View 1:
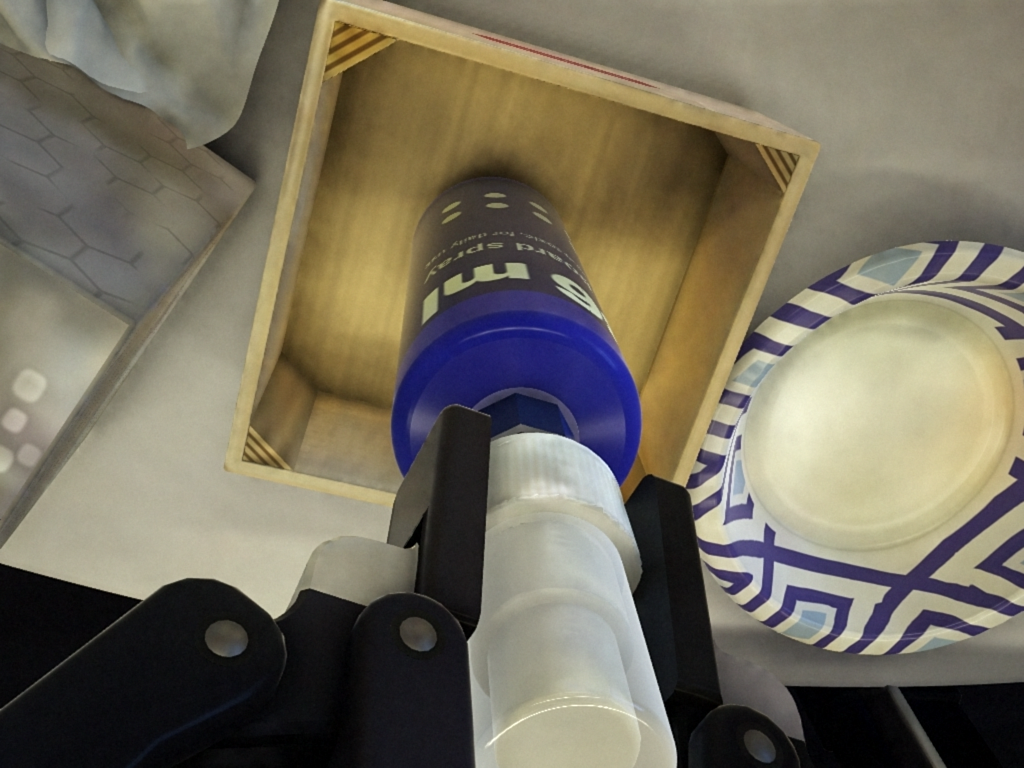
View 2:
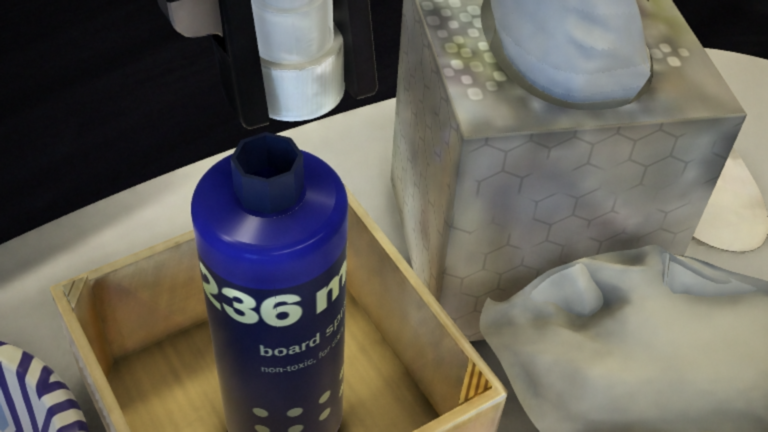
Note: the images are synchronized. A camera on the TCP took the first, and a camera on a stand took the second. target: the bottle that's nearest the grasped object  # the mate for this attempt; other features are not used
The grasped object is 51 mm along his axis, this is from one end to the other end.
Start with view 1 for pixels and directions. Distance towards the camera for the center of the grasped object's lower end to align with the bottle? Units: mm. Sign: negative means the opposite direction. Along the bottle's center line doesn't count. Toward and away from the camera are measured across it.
-11.9
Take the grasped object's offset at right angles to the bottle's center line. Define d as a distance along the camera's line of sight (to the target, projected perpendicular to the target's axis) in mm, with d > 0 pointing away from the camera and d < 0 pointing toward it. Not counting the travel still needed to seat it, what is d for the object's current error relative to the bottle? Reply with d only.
-11.9
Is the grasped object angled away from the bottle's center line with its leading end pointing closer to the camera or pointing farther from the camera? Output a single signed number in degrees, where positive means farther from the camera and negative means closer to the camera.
-1
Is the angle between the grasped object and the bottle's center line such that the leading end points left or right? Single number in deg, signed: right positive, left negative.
-1
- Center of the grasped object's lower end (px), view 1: (529, 516)
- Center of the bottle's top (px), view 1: (524, 479)
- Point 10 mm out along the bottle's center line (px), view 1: (528, 506)
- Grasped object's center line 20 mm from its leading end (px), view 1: (543, 597)
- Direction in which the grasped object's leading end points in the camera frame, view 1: [-0.07, -0.40, 0.91]
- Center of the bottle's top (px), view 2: (267, 156)
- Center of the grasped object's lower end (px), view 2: (294, 88)
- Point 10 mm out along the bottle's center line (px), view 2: (265, 132)
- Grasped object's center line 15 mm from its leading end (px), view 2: (291, 44)
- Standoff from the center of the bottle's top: 33.4 mm
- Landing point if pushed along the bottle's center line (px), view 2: (297, 172)
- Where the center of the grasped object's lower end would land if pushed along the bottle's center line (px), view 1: (515, 421)
